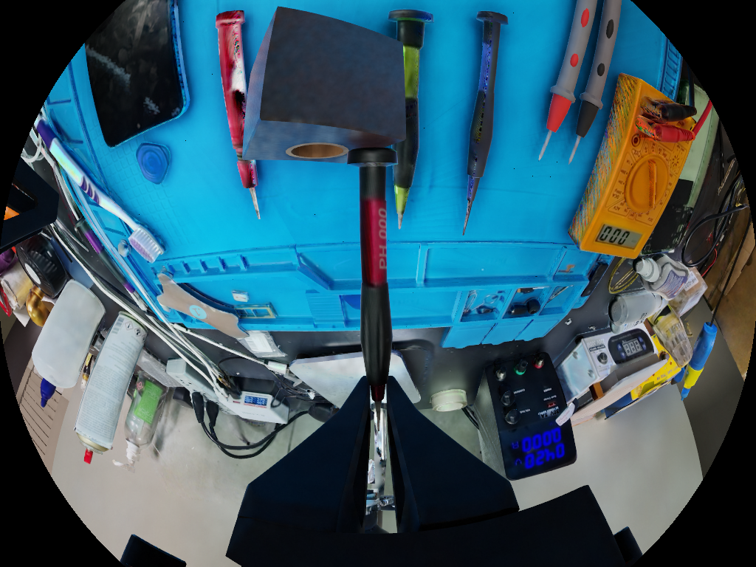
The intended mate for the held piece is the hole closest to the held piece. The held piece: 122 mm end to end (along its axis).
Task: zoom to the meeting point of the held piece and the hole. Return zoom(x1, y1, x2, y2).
zoom(210, 40, 480, 310)
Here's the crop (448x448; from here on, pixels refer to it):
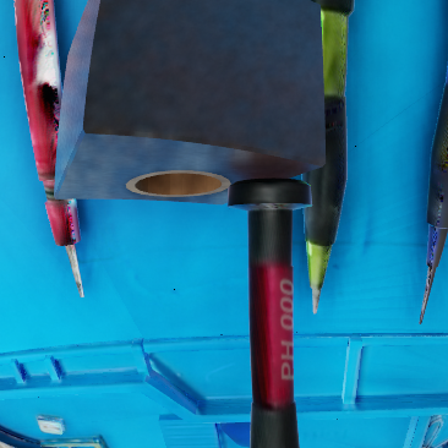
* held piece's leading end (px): [269, 182]
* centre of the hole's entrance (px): [178, 185]
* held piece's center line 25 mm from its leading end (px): [272, 319]
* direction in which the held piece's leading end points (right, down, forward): [-0.02, -0.92, -0.39]
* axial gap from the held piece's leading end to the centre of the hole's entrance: 1.8 mm
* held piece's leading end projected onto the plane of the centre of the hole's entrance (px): [269, 172]
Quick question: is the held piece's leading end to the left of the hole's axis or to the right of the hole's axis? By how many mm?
16.6 mm right
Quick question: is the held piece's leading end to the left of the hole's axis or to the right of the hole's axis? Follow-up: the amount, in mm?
16.6 mm right
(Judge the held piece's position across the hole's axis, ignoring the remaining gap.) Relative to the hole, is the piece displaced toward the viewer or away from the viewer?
Toward the viewer
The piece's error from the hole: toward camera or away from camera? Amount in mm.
Toward camera, 8.1 mm.
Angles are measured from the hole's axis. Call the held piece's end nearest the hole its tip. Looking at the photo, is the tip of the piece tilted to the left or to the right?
To the left.
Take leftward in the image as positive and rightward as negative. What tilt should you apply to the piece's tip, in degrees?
-2°
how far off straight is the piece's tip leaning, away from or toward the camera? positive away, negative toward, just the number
-9°
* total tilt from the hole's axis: 9 degrees
